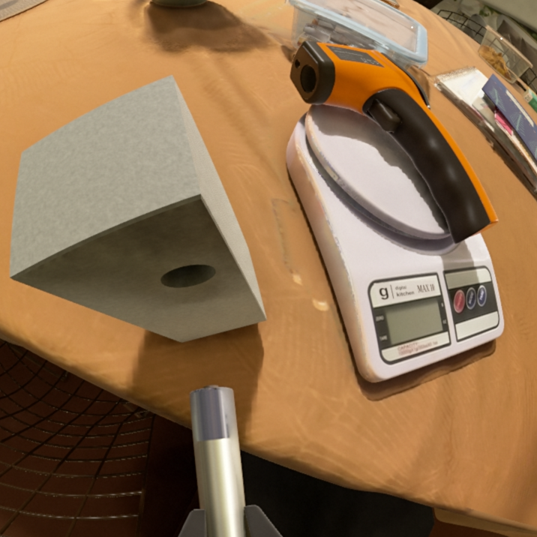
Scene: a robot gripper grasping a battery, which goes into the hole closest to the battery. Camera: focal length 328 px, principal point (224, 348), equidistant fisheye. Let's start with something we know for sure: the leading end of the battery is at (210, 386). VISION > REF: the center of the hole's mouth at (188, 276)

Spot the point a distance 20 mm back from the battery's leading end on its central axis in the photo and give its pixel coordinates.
(218, 471)
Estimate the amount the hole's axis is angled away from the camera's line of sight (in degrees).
67
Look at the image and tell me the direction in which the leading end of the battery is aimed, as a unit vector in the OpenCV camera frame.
[-0.10, -0.95, 0.29]
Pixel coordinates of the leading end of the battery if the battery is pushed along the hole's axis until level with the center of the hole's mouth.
(188, 277)
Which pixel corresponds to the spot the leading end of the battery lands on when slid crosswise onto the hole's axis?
(210, 386)
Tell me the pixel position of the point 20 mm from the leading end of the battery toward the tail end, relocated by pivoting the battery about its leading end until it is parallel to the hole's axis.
(228, 468)
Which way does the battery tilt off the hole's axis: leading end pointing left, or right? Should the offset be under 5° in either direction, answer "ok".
Right
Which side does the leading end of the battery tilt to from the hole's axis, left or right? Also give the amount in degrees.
7° right
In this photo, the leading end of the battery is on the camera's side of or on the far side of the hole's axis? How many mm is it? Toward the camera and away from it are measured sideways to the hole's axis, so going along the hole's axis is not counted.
0.4 mm to the far side
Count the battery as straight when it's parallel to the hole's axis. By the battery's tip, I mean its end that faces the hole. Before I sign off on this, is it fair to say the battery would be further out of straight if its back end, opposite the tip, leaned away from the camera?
No
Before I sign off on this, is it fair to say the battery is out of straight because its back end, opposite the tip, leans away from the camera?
No
